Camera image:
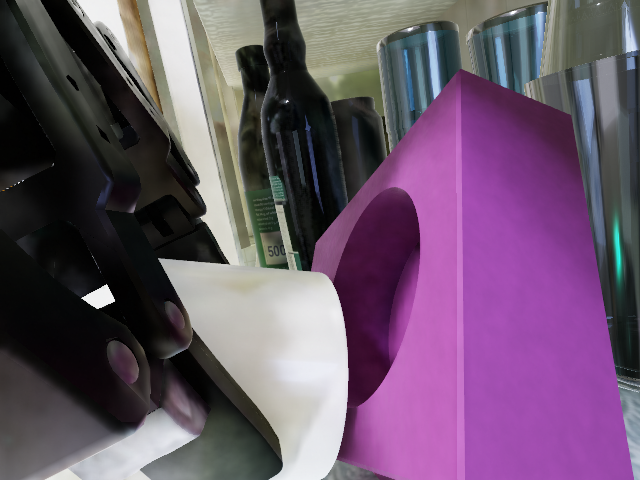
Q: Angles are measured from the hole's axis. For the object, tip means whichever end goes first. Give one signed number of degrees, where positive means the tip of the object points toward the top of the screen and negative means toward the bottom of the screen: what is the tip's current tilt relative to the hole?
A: 10
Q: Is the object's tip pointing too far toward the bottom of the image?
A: No
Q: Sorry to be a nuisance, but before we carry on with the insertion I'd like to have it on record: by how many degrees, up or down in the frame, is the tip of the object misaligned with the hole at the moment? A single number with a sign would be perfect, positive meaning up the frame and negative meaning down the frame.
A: +10°
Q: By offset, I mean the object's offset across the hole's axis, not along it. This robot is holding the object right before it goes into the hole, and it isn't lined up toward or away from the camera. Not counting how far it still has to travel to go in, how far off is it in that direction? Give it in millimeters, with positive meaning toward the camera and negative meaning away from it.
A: -13.5 mm
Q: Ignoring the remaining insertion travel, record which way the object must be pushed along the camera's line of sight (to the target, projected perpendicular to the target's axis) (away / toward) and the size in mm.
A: Toward, 13.5 mm
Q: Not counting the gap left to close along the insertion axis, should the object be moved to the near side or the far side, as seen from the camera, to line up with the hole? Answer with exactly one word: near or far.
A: near
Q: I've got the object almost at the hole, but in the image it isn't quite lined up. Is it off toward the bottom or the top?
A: bottom
